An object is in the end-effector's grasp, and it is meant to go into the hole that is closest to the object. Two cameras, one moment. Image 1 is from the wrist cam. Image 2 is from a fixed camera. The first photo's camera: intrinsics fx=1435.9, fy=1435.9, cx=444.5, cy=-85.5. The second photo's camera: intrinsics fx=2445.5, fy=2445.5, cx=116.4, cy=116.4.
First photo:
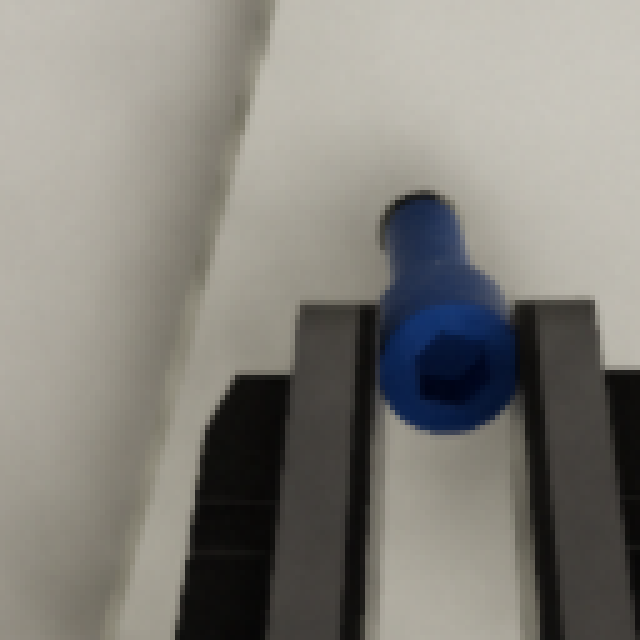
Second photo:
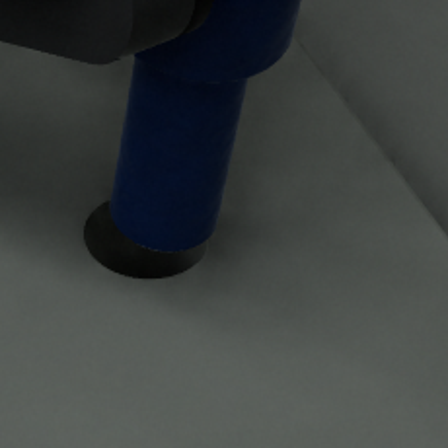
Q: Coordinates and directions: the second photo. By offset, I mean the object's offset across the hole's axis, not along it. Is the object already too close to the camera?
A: Yes
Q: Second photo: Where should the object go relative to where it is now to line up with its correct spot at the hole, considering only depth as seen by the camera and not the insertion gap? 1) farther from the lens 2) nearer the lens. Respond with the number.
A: 1
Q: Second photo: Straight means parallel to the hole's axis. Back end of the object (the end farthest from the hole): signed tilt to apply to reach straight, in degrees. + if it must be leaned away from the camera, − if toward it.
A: 4°
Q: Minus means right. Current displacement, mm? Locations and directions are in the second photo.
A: -1.1 mm
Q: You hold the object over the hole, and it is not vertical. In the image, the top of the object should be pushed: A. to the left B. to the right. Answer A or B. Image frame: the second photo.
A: A
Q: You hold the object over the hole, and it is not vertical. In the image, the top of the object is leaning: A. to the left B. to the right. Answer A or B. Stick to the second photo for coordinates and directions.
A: B
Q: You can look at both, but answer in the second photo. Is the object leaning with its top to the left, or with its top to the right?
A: Top to the right
